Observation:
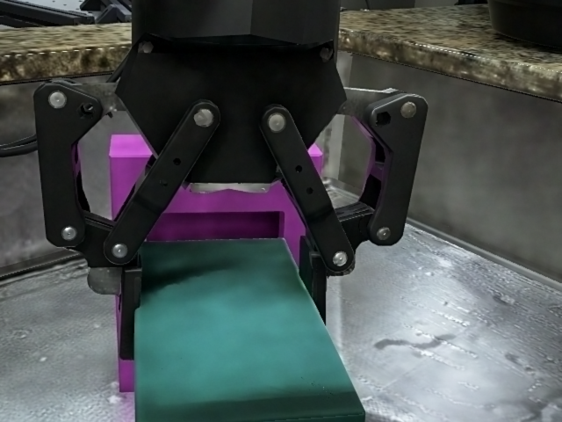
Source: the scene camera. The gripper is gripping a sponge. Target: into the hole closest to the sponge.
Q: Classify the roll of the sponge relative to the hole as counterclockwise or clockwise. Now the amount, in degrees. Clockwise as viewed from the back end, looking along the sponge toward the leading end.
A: 0°
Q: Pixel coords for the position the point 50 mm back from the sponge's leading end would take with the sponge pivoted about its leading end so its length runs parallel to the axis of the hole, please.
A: (223, 320)
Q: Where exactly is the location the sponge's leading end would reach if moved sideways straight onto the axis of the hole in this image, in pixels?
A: (222, 258)
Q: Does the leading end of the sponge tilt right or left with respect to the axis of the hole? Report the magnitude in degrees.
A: 0°
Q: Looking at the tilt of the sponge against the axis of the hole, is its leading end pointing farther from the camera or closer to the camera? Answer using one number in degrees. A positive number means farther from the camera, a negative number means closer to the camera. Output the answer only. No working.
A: 1
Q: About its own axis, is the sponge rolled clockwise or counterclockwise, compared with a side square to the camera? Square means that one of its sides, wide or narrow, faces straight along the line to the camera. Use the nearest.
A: Clockwise
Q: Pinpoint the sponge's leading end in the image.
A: (211, 263)
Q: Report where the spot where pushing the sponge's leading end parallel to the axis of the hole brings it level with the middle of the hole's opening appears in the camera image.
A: (206, 239)
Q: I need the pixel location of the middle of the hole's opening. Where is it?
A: (216, 235)
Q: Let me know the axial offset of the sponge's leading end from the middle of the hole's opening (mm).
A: 25.3 mm
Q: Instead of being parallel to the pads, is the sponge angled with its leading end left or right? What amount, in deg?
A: Left, 1°
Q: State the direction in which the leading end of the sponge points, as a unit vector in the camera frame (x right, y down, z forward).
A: [-0.19, -0.38, 0.90]
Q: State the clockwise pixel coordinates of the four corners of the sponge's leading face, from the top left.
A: (136, 240), (284, 235), (281, 282), (138, 289)
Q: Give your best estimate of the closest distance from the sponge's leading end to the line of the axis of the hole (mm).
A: 5.2 mm
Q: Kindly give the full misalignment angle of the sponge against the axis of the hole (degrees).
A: 1°
